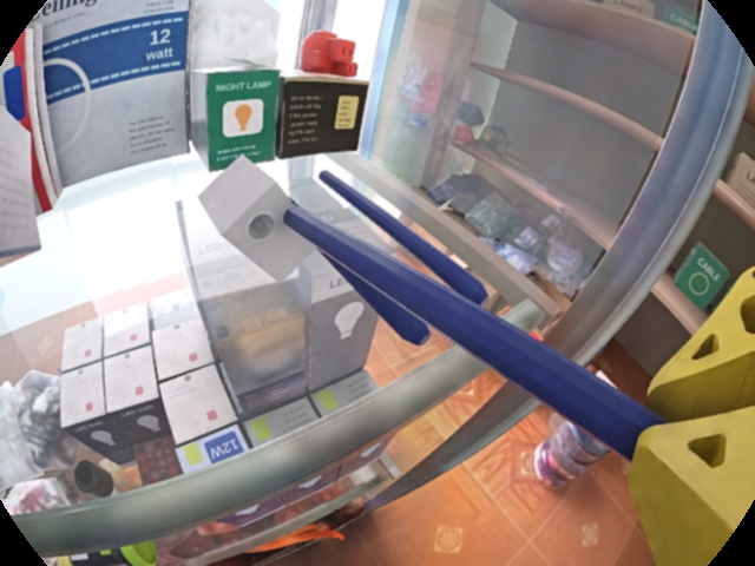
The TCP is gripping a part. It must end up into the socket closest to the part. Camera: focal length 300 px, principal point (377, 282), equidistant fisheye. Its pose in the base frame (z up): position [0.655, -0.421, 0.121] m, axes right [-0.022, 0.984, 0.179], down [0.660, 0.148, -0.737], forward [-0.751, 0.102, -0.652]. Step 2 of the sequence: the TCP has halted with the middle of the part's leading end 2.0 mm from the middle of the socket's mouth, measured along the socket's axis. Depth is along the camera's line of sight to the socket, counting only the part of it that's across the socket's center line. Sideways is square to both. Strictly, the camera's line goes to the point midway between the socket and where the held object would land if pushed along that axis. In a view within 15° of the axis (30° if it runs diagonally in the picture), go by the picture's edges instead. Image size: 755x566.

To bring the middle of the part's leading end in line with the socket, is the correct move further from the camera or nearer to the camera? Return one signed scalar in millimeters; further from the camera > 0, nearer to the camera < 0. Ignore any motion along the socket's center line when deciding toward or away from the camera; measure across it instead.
-5.3
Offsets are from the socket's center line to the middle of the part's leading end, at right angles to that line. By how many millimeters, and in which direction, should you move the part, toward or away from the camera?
5.3 mm toward the camera
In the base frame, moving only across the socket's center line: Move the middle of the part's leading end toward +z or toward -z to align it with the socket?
-z
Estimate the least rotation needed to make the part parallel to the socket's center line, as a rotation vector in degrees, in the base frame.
[-6, 6, -1]
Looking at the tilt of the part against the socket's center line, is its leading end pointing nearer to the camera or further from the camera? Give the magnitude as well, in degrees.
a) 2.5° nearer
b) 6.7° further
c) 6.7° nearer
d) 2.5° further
b
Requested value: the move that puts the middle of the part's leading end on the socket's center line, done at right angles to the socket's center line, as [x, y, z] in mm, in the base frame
[7.6, -8.0, -1.6]
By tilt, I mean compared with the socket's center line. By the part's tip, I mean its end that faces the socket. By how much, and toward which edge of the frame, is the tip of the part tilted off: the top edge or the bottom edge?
5.8° toward the bottom edge
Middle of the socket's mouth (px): (261, 226)
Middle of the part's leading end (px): (293, 216)
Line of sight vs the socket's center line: 38.4°
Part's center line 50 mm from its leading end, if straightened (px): (397, 310)
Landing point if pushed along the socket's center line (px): (290, 214)
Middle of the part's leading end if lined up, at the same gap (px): (264, 229)
